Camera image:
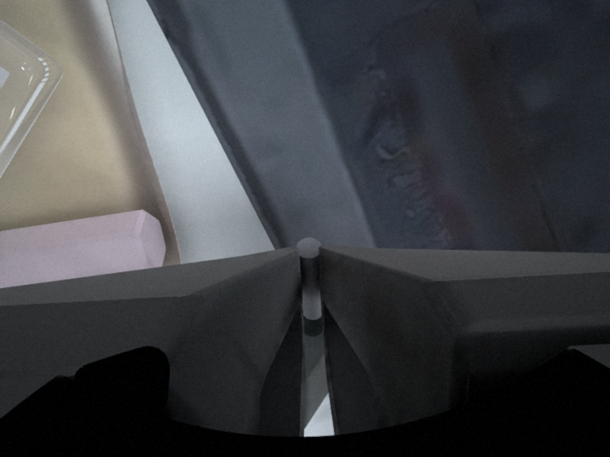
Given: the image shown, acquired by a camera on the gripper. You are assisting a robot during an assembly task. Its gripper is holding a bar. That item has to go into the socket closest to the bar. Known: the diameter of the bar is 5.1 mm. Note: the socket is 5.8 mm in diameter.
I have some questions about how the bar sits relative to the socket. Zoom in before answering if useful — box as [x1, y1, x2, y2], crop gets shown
[240, 210, 380, 350]
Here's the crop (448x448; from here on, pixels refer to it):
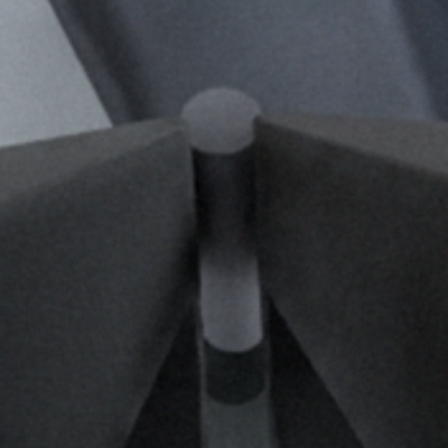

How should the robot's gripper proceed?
Shift the bar 1.7 mm nearer to the camera. Then slide it straight in.

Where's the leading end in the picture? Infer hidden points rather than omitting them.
(234, 321)

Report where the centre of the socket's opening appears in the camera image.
(233, 370)

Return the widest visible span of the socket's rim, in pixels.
74 px

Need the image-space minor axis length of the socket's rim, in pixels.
69 px

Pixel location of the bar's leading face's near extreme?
(237, 352)

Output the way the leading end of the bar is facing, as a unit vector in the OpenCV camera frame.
[0.05, 0.61, 0.79]

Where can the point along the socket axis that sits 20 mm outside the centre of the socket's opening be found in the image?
(220, 242)

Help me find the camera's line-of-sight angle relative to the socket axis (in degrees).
25°

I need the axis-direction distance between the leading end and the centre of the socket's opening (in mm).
4.8 mm

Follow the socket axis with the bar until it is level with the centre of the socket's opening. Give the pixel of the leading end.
(237, 349)

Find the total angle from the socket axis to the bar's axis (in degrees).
1°
